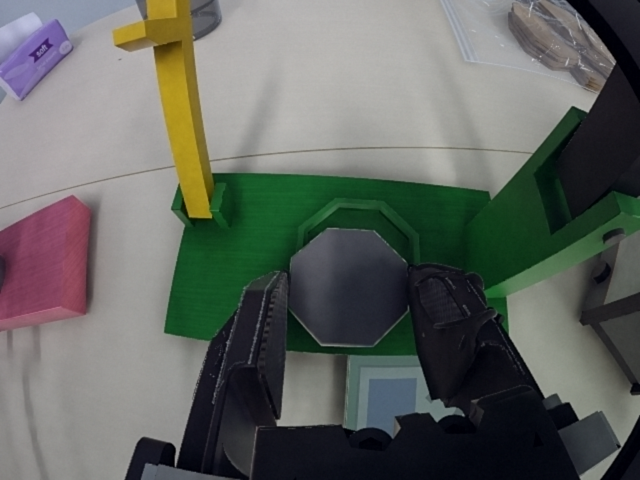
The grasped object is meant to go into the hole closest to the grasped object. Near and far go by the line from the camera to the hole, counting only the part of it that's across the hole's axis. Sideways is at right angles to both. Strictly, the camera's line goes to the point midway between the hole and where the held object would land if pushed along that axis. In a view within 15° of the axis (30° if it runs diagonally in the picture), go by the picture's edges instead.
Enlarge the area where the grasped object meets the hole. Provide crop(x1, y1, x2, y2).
crop(180, 160, 500, 480)
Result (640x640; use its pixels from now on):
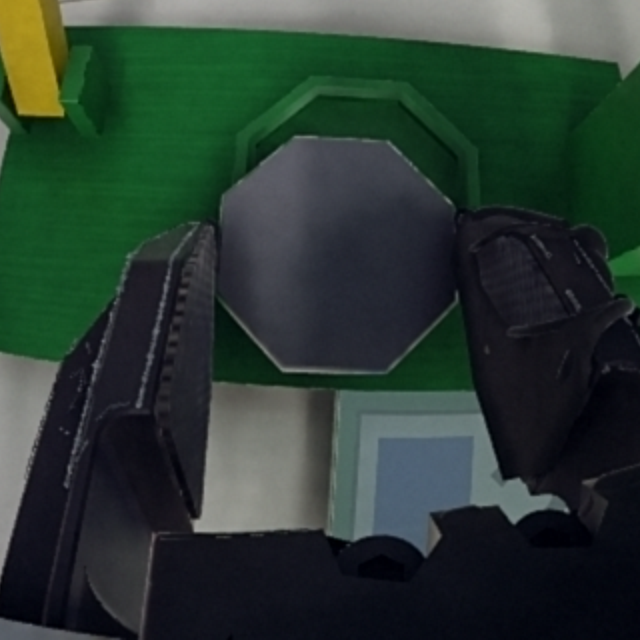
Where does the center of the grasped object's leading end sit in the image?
(334, 262)
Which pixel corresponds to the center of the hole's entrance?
(358, 188)
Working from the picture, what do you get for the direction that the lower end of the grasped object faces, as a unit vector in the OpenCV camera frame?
[0.00, 0.38, 0.93]
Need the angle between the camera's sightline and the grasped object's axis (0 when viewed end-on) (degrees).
13°
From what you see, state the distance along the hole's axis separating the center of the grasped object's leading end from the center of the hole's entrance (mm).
3 mm
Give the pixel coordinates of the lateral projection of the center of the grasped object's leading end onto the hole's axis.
(359, 184)
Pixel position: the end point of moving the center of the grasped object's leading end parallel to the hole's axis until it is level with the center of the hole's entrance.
(332, 264)
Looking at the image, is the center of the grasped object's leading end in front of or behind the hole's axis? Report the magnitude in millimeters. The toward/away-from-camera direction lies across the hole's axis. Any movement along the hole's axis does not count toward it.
in front, 17 mm
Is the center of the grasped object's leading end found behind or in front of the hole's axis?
in front
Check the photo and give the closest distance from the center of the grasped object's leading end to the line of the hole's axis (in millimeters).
17 mm
